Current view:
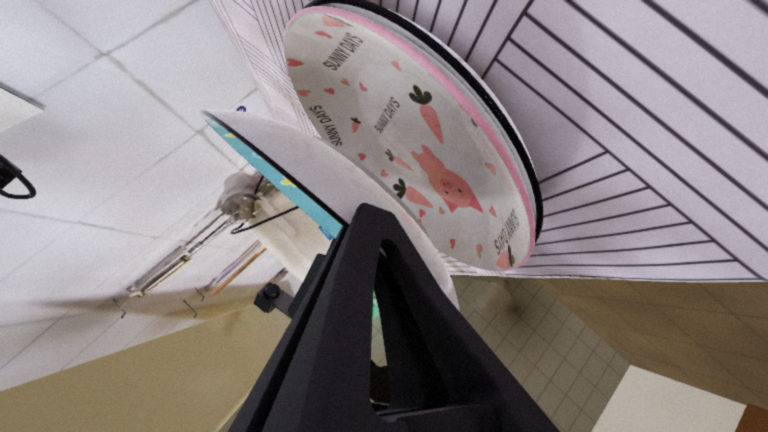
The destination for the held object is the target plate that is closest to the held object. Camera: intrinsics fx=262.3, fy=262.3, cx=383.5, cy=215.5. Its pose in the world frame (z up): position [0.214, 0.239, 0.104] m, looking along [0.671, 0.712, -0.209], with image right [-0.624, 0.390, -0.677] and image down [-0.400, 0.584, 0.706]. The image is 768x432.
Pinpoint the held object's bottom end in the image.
[365, 198]
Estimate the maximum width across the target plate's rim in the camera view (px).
322
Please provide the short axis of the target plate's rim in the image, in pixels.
126
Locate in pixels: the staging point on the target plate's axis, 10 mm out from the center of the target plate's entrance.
[380, 181]
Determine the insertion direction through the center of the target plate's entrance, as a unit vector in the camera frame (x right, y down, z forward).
[0.68, -0.71, 0.21]
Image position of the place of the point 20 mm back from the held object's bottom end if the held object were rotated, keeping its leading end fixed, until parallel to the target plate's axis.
[345, 219]
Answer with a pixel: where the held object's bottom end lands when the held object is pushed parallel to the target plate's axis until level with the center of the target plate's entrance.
[388, 176]
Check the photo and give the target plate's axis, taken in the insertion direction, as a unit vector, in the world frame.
[0.00, 0.00, -1.00]
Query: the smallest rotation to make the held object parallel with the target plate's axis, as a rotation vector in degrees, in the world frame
[2, 2, 0]
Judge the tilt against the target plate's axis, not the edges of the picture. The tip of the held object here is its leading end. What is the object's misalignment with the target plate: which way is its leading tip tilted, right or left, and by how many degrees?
Left, 3.3 degrees
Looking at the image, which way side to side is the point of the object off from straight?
Left
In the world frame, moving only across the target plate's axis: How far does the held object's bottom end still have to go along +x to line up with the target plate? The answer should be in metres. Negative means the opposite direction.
-0.0060
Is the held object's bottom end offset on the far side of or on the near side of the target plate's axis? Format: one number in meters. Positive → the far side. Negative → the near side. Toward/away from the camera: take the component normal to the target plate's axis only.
0.0089
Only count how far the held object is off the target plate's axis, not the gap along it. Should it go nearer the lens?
Yes
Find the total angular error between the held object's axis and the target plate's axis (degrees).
3.3
